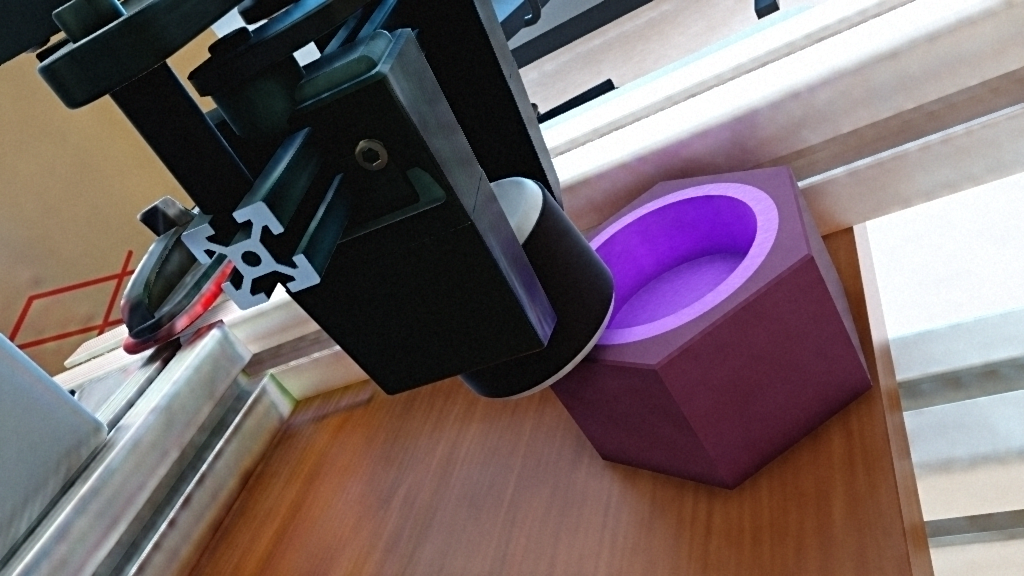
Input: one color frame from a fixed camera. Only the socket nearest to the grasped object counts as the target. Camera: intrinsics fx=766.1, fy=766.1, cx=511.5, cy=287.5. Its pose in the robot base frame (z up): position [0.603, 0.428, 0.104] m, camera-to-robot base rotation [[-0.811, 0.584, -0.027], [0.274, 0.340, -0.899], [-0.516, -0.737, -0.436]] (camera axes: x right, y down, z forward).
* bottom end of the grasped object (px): (544, 333)
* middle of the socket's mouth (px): (657, 258)
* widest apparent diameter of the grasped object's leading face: 172 px
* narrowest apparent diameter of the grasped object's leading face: 89 px
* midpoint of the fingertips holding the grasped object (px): (504, 299)
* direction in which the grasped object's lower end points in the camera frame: [0.59, 0.67, 0.45]
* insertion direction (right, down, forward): [0.52, 0.74, 0.44]
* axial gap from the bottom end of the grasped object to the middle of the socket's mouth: 0.37 cm
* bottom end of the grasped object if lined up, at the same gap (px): (649, 242)
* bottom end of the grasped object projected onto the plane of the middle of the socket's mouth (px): (554, 348)
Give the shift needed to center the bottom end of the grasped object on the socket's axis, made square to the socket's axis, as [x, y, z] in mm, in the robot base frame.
[-25.7, -4.5, 0.0]
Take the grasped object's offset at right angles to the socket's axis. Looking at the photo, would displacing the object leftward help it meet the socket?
No
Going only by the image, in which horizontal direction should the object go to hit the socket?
Rightward
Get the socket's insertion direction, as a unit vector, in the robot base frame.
[0.00, 0.00, -1.00]
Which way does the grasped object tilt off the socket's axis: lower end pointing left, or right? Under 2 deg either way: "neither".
right
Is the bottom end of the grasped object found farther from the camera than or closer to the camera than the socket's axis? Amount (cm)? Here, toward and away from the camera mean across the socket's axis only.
closer, 0.79 cm
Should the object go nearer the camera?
No
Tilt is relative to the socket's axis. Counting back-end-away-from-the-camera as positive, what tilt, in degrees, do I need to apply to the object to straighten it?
2 degrees
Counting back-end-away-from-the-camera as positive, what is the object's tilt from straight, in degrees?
-2 degrees
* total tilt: 6 deg
